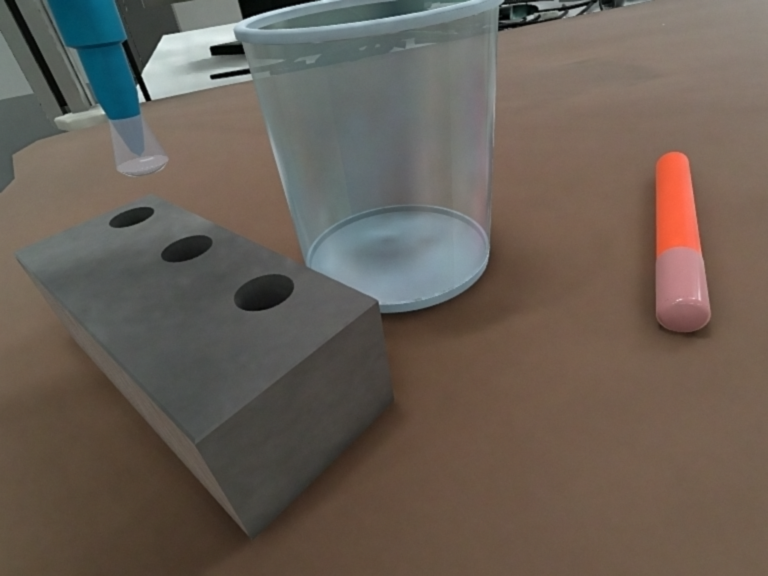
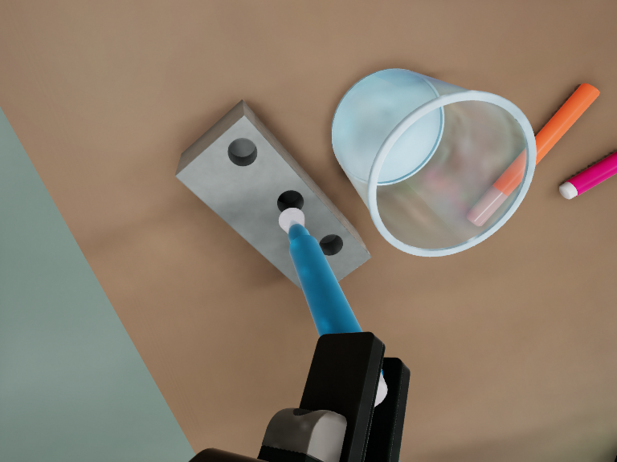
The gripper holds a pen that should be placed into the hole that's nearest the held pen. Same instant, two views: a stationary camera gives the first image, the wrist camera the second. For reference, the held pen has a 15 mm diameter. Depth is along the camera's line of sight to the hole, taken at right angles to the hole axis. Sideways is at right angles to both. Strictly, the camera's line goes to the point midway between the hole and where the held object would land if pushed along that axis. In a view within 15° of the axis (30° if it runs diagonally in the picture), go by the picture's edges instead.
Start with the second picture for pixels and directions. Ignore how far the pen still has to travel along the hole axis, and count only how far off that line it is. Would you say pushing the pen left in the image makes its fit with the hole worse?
Yes
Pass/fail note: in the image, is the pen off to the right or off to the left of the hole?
Off to the left
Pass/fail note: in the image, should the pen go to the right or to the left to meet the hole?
To the right
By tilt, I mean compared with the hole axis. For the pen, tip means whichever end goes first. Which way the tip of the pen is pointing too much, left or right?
It points too much to the left.
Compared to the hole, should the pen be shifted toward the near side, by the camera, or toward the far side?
Toward the far side, 4 mm.
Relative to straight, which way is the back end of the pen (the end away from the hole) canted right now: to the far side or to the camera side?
Camera side
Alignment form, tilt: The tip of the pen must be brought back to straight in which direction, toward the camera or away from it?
The tip must be brought back 1.6° toward the camera.
